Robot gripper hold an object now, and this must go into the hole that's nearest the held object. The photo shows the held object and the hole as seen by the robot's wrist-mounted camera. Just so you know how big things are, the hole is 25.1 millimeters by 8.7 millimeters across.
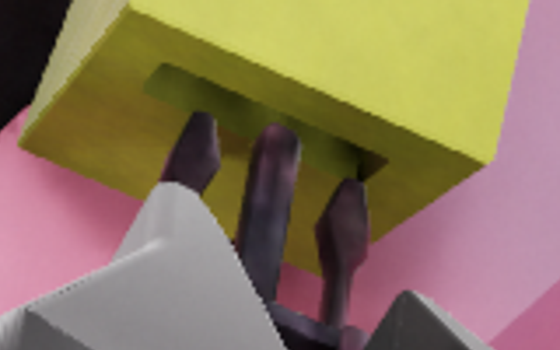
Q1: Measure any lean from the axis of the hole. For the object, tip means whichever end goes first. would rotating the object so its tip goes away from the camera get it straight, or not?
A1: no
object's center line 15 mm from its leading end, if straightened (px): (238, 274)
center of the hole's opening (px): (263, 125)

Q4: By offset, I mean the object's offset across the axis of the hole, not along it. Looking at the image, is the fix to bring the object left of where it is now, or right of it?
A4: The fix is to bring it left.

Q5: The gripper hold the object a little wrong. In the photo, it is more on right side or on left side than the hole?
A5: Right side
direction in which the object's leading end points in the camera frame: [0.18, -0.61, 0.77]

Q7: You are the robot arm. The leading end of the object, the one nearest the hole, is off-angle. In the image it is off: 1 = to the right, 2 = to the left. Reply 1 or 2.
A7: 2

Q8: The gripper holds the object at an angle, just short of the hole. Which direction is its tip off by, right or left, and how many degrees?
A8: Left, 4 degrees
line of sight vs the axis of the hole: 65 deg
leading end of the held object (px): (279, 134)
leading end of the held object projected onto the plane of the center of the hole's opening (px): (282, 124)
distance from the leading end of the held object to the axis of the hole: 2.4 mm
